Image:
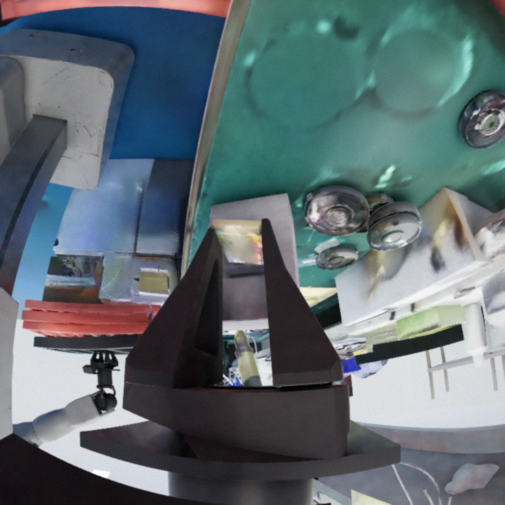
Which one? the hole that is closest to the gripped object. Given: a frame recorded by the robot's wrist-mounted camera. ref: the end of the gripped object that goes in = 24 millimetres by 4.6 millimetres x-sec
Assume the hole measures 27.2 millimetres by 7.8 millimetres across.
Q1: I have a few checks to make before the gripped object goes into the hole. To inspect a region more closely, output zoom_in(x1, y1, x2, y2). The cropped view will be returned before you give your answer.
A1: zoom_in(210, 200, 310, 300)
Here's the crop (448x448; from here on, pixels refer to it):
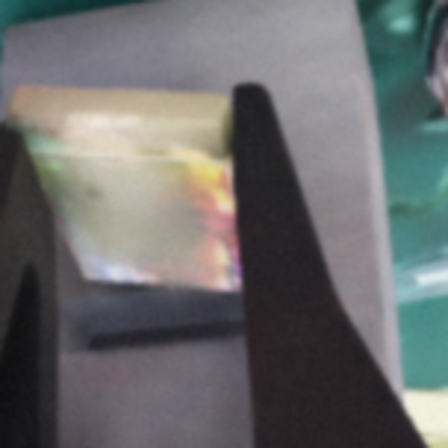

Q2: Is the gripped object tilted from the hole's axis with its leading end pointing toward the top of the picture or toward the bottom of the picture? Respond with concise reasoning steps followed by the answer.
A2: Leading end at [178, 274]
30 mm back along its center line: [119, 123]
If it were straight, that would be at [104, 159]
The difference has a component of 36.3 px toward the top of the picture
At about 8.32 px/mm, that's 36.3 / 8.32 = 4.4 mm
Its rear end leans asin(4.4 / 30) = 8° that way, so its leading end points toward the bottom of the picture
Answer: down

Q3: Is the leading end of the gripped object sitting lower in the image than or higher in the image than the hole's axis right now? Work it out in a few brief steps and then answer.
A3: Leading end at [178, 274], hole at [153, 317]
Gap along the axis ≈ 6.7 mm
Pushed straight in, it lands at [191, 294]
Its miss has a component of 19.2 px toward the top of the picture
Scale that way ≈ 7.12 px/mm
Offset = 19.2 / 7.12 = 2.7 mm
Answer: higher

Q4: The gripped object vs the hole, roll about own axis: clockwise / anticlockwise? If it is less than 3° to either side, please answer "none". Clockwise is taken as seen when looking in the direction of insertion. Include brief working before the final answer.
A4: Across its leading end, its midline runs from [88, 266] to [271, 281]
Matched to the hole, that would run from [85, 282] to [273, 265]
So it's rolled about 11° clockwise
Answer: clockwise

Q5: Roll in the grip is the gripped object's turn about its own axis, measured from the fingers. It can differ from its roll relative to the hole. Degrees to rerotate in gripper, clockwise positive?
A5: -12°

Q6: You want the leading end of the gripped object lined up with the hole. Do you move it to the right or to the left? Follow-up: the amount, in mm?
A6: 5.0 mm left

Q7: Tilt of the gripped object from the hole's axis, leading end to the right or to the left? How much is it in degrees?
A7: 3° left
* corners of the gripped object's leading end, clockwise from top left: [93, 251], [274, 266], [268, 297], [84, 281]
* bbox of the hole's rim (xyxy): [54, 277, 257, 355]
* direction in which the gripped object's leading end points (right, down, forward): [0.19, 0.55, 0.81]
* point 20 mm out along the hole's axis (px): [106, 254]
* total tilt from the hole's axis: 9°
